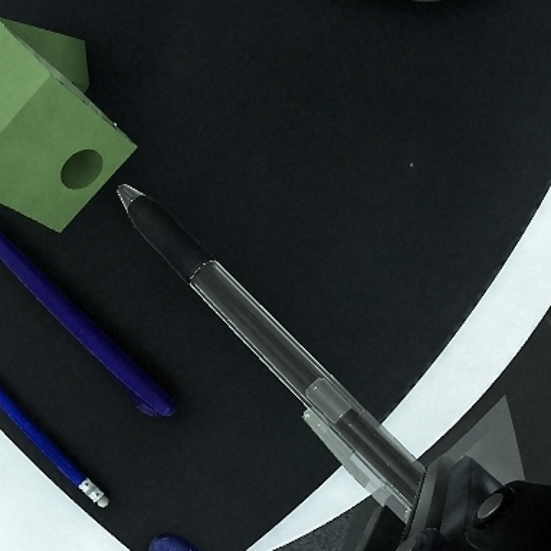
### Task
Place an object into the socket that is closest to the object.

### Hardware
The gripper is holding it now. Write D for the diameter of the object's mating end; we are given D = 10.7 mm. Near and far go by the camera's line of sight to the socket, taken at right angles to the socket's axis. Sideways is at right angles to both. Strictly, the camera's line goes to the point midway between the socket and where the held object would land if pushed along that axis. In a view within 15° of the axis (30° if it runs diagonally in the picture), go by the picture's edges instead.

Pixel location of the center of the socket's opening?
(82, 169)
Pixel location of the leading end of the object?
(121, 188)
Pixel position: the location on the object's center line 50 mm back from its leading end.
(226, 297)
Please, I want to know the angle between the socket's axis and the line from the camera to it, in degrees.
44.6 degrees
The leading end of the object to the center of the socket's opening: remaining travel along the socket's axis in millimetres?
13.7 mm
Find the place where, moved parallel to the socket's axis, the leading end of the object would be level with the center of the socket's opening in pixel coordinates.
(101, 165)
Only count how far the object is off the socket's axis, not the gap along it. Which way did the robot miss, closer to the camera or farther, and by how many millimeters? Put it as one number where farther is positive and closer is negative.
+4.1 mm
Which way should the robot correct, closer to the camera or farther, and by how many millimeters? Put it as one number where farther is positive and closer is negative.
-4.1 mm
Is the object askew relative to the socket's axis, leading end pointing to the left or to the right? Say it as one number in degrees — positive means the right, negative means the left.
-1.5
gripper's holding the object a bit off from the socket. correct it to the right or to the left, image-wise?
to the left
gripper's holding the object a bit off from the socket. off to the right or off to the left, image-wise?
to the right
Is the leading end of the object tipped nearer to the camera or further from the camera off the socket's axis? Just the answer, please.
Nearer
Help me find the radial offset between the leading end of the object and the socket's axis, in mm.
7.1 mm
